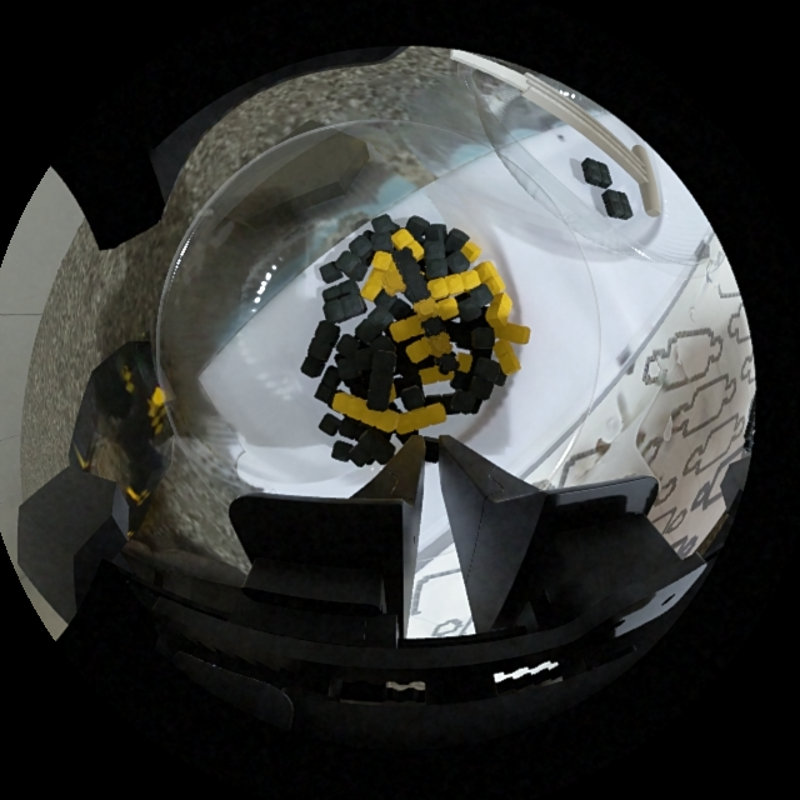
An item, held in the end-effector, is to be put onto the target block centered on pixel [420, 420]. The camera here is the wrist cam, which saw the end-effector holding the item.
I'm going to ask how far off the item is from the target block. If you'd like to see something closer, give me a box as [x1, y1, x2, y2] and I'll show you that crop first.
[350, 370, 480, 500]
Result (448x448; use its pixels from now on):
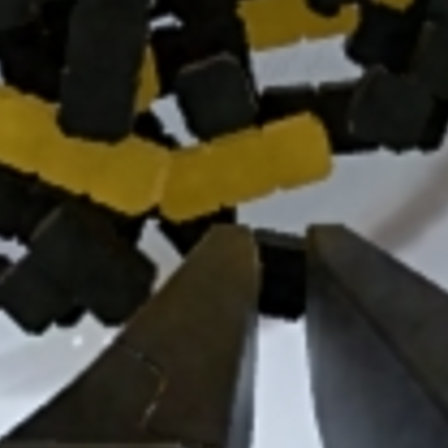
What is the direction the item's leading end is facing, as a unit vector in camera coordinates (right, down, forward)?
[0.01, -0.14, 0.99]
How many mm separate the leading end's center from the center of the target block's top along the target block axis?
Hard to tell from nearly end-on: roughly 2 to 15 mm. A side view would settle it.
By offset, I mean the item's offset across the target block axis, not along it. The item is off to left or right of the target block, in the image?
Right
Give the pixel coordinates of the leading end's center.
(273, 265)
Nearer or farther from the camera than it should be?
farther
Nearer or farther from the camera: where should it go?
nearer
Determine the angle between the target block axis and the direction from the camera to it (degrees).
13 degrees
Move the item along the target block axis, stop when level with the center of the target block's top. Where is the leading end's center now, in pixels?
(272, 256)
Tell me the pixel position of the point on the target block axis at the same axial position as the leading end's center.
(243, 180)
